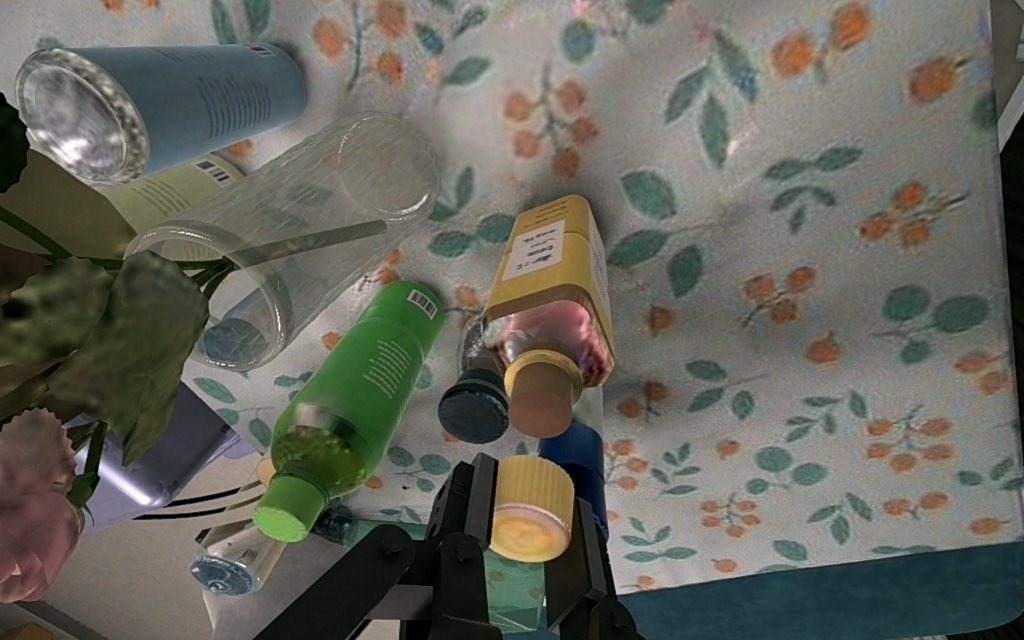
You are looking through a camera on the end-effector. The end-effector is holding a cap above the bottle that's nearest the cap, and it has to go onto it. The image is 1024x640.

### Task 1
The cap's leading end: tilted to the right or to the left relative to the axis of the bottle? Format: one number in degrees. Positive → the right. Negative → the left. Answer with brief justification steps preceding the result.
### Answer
Leading end at (529, 485)
10 mm back along its center line: (526, 509)
If it were straight, that would be at (526, 509)
The difference has a component of 0.6 px to the left
At about 3.03 px/mm, that's 0.6 / 3.03 = 0.2 mm
Its tail end leans asin(0.2 / 10) = 1° that way, so its leading end points to the right
So: +1

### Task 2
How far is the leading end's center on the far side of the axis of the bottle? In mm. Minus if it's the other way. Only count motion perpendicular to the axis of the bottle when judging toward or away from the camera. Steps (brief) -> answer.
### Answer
Leading end at (529, 485), bottle at (539, 415)
Gap along the axis ≈ 31.7 mm
Pushed straight on, it lands at (537, 420)
Its miss has a component of 6.0 px further from the camera
Scale that way ≈ 1.82 px/mm
Offset = 6.0 / 1.82 = 3.3 mm
So: +3.3
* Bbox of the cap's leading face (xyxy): [486, 454, 574, 513]
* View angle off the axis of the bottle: 44°
